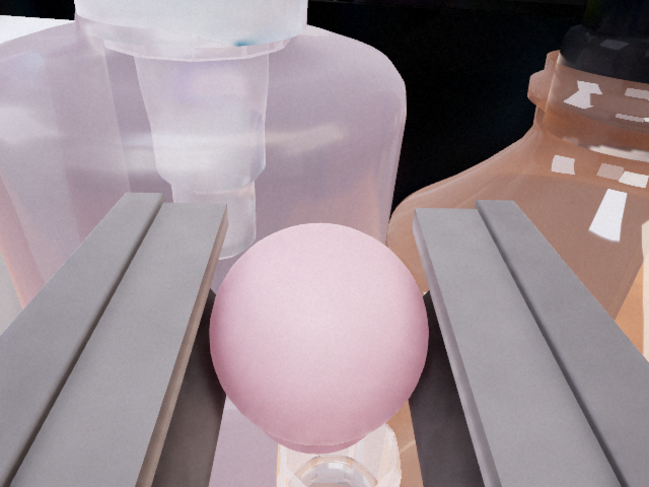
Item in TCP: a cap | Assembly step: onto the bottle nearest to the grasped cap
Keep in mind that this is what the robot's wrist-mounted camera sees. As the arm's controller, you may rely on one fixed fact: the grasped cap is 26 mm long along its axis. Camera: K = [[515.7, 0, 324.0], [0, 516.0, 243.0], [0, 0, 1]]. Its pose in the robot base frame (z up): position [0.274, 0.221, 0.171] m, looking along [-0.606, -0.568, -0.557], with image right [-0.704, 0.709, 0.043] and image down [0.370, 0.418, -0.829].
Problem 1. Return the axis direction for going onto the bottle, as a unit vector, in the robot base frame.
[0.00, 0.00, -1.00]

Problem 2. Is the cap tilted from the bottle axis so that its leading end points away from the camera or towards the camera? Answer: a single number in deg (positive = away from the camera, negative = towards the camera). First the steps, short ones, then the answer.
If it were straight, the cap would be seen about 41° from end-on
It's seen about 28° from end-on
Its tail end leans 41 - 28 = 13° towards the camera, so its leading end points away from the camera
So: 13

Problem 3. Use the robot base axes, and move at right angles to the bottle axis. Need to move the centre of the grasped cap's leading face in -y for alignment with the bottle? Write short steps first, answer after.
Move right ≈ 3.8 mm, along [-0.65, 0.76, 0.00]
Move away from the camera ≈ -2.1 mm, along [-0.76, -0.65, 0.00]
y: 3.8 × 0.76 + -2.1 × -0.65 = 4.3 mm
So: No

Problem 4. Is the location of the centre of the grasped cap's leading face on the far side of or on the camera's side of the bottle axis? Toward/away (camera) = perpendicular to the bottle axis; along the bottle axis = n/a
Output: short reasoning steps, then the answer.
Leading end at (317, 383), bottle at (339, 448)
Gap along the axis ≈ 10.9 mm
Pushed straight on, it lands at (314, 433)
Its miss has a component of 12.5 px away from the camera
Scale that way ≈ 5.97 px/mm
Offset = 12.5 / 5.97 = 2.1 mm
So: Far side

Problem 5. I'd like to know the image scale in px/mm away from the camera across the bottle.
6.1

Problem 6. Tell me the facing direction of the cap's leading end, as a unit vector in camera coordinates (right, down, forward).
[-0.03, 0.68, 0.73]

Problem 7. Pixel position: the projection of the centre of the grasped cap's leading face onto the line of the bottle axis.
(344, 398)
